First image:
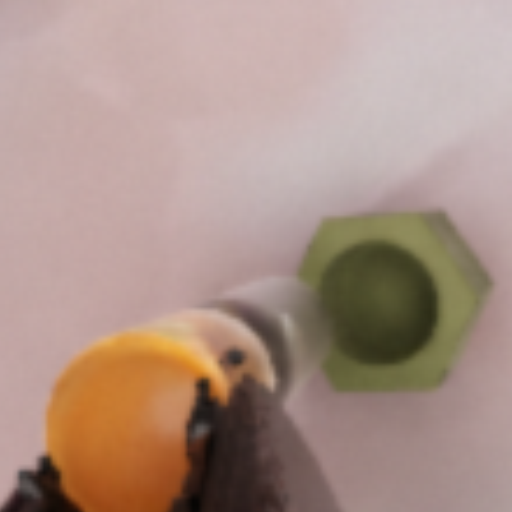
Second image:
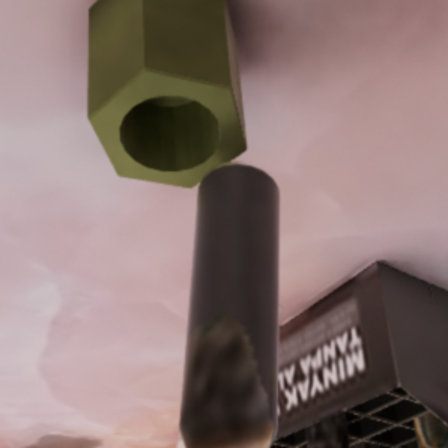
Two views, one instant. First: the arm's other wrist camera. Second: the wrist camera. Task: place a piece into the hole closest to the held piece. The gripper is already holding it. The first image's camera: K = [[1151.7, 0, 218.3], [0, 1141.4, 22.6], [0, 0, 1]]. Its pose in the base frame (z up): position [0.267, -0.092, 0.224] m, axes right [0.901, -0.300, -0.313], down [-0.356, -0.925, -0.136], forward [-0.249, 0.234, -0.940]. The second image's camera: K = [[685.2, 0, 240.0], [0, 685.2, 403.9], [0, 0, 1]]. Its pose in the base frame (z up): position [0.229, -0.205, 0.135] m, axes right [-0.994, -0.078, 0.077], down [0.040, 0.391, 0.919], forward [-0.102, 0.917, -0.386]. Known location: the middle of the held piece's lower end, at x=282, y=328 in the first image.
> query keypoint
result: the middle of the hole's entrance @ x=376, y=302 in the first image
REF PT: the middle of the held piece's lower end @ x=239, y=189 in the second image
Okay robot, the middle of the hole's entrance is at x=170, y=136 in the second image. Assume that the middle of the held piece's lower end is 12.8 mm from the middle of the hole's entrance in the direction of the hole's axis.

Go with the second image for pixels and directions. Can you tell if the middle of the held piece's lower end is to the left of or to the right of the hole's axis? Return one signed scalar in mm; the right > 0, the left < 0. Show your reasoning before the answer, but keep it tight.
Leading end at x=239, y=189, hole at x=170, y=136
Gap along the axis ≈ 12.8 mm
Pushed straight in, it lands at x=234, y=140
Its miss has a component of 63.4 px to the right
Scale that way ≈ 4.92 px/mm
Offset = 63.4 / 4.92 = 12.9 mm
Answer: +12.9

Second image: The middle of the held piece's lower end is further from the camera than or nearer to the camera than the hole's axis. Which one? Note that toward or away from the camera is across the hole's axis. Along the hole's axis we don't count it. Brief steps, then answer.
Leading end at x=239, y=189, hole at x=170, y=136
Gap along the axis ≈ 12.8 mm
Pushed straight in, it lands at x=234, y=140
Its miss has a component of 7.9 px further from the camera
Scale that way ≈ 3.68 px/mm
Offset = 7.9 / 3.68 = 2.1 mm
Answer: further

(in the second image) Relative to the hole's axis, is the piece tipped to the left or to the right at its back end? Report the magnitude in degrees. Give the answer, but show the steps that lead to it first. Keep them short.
Leading end at x=239, y=189
50 mm back along its center line: x=227, y=422
If it were straight, that would be at x=261, y=425
The difference has a component of 34.3 px to the left
At about 5.93 px/mm, that's 34.3 / 5.93 = 5.8 mm
Its back end leans asin(5.8 / 50) = 7° that way, so its leading end points to the right
Answer: left, 7 degrees

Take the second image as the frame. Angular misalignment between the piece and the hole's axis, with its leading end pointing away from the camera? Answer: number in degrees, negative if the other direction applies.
+2
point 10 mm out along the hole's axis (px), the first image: x=365, y=308
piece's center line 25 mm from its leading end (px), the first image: x=255, y=346
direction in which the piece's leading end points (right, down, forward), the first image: [0.20, 0.16, 0.97]
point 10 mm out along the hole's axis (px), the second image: x=172, y=175
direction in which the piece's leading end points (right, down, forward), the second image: [0.04, -0.91, 0.42]
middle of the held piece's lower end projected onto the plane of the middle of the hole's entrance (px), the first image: x=302, y=319
